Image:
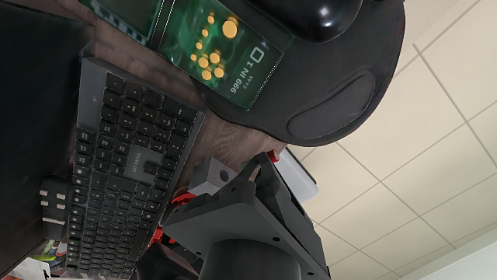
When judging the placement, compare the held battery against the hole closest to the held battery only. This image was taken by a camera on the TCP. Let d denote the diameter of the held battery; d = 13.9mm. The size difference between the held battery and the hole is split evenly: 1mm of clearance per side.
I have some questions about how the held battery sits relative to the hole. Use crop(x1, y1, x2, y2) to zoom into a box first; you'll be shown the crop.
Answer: crop(210, 110, 310, 210)
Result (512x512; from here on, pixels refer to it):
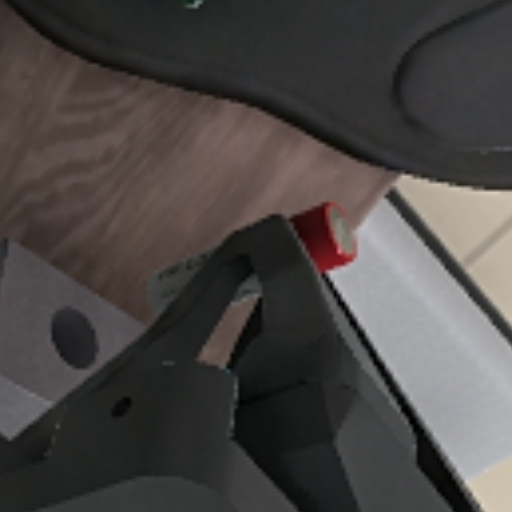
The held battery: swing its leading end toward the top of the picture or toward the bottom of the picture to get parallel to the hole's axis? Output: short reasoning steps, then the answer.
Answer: Leading end at [163, 298]
50 mm back along its center line: [347, 228]
If it were straight, that would be at [339, 210]
The difference has a component of 19.9 px toward the bottom of the picture
At about 4.71 px/mm, that's 19.9 / 4.71 = 4.2 mm
Its back end leans asin(4.2 / 50) = 5° that way, so its leading end points toward the top of the picture
=> Down
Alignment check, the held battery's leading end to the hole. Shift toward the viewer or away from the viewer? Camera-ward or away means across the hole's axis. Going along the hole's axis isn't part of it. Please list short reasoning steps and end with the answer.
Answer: Leading end at [163, 298], hole at [74, 337]
Gap along the axis ≈ 23.1 mm
Pushed straight in, it lands at [95, 332]
Its miss has a component of 20.6 px away from the viewer
Scale that way ≈ 2.57 px/mm
Offset = 20.6 / 2.57 = 8.0 mm
=> Toward
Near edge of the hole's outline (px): [55, 347]
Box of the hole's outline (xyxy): [50, 307, 97, 369]
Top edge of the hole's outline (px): [61, 307]
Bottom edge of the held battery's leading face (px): [174, 325]
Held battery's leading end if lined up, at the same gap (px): [144, 302]
